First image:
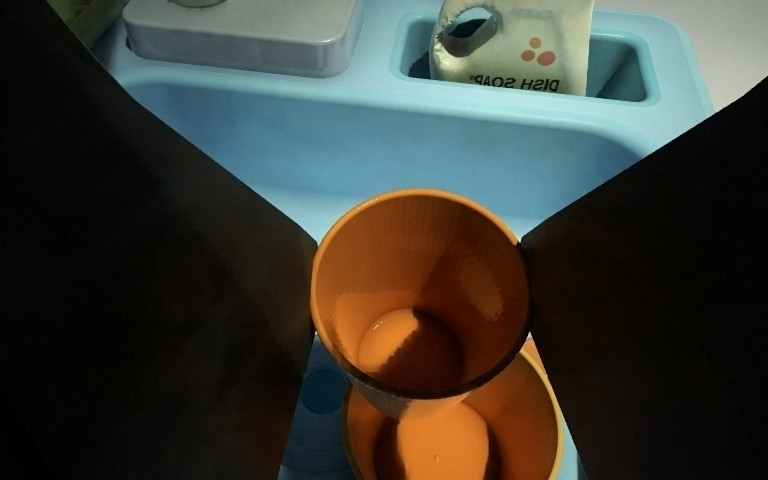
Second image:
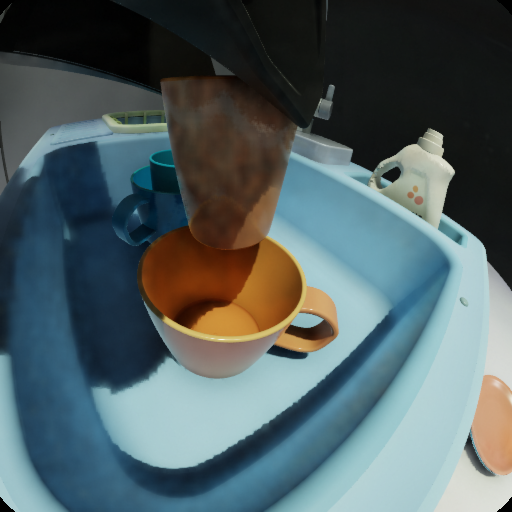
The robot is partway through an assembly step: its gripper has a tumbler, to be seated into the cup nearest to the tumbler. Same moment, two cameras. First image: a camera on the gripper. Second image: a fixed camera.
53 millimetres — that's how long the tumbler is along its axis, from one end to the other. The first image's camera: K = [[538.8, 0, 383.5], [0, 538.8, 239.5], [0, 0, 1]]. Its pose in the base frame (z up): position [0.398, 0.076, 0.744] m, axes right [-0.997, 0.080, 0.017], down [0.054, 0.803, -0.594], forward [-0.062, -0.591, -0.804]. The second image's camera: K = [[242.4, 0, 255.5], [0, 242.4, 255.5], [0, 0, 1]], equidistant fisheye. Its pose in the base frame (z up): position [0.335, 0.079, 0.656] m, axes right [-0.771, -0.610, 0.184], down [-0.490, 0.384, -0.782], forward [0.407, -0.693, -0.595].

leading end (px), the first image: (410, 362)
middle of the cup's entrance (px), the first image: (451, 415)
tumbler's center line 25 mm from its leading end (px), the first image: (414, 332)
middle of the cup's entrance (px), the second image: (223, 266)
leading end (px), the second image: (230, 225)
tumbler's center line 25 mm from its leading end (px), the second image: (230, 161)
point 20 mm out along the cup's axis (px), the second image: (231, 214)
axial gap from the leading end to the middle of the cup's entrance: 7.0 mm
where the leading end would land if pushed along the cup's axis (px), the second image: (227, 240)
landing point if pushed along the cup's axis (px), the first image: (408, 372)

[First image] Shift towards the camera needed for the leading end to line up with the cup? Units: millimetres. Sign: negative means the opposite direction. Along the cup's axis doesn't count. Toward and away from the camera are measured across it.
8.2

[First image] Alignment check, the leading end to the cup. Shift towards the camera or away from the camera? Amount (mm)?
8.2 mm towards

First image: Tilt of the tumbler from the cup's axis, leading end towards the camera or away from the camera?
away

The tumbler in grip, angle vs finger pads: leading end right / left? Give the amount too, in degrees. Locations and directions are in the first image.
2° left
